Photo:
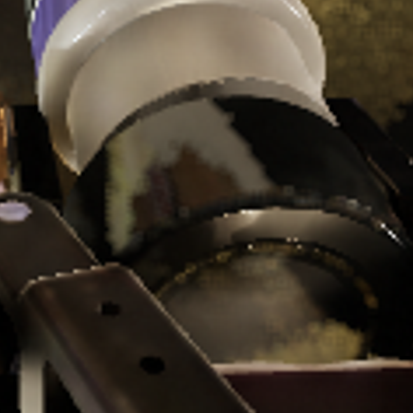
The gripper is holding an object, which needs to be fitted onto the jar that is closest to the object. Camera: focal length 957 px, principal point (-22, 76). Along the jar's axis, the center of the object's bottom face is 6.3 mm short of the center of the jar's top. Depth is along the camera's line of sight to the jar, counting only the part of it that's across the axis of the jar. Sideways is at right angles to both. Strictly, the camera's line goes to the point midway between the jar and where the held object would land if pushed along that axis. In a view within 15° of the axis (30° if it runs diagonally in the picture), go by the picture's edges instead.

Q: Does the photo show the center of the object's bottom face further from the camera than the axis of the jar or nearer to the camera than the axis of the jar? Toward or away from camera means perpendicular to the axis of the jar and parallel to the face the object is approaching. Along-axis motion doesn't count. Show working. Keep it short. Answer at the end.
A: Leading end at (214, 222), jar at (212, 179)
Gap along the axis ≈ 6.3 mm
Pushed straight on, it lands at (204, 192)
Its miss has a component of 9.2 px further from the camera
Scale that way ≈ 4.59 px/mm
Offset = 9.2 / 4.59 = 2.0 mm
=> further
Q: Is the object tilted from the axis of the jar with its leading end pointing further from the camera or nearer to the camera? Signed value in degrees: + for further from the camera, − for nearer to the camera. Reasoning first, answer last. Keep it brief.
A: If it were straight, the object would be seen about 49° from end-on
It's seen about 43° from end-on
Its tail end leans 49 - 43 = 6° nearer to the camera, so its leading end points further from the camera
=> 6
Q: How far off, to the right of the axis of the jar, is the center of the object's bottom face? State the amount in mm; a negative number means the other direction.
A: -1.8
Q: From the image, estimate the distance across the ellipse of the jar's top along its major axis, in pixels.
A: 264
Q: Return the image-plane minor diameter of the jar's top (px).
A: 178
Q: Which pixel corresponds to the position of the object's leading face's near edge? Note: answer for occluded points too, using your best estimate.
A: (172, 105)
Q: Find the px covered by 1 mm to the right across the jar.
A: 6.8
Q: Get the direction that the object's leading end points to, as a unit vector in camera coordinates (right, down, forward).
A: [-0.02, -0.53, 0.85]
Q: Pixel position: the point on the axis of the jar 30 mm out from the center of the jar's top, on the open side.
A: (273, 347)
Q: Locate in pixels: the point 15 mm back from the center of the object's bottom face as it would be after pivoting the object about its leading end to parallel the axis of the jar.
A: (243, 305)
